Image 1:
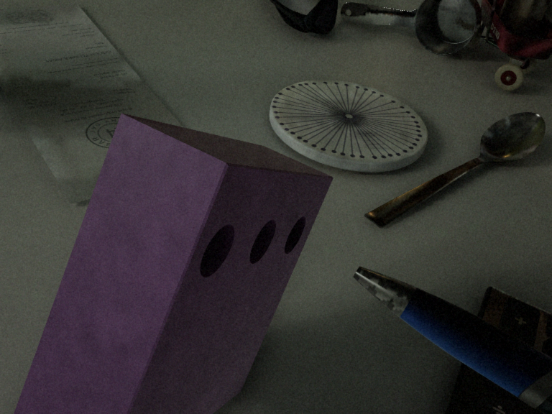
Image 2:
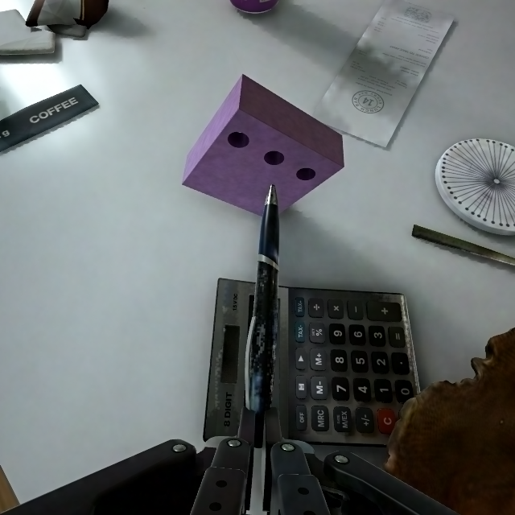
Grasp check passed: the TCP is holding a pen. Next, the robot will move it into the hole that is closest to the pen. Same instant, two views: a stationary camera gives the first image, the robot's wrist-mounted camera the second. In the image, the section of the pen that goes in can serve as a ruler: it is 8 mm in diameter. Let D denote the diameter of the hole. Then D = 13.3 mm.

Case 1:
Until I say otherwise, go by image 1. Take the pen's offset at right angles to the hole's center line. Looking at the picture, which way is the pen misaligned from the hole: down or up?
Up

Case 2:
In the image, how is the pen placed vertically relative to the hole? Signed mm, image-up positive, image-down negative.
+4.1 mm

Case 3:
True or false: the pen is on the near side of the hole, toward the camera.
True

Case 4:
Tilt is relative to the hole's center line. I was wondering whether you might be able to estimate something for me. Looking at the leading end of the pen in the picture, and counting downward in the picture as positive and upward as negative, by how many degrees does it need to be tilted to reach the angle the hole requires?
+4°

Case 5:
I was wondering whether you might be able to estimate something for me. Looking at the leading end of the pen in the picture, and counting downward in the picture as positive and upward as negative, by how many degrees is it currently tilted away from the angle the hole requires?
-4°

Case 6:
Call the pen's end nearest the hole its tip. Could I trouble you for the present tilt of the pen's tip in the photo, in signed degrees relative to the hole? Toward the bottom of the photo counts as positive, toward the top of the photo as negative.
-4°

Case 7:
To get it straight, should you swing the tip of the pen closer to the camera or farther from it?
farther

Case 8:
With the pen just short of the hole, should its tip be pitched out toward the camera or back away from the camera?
Back away from the camera
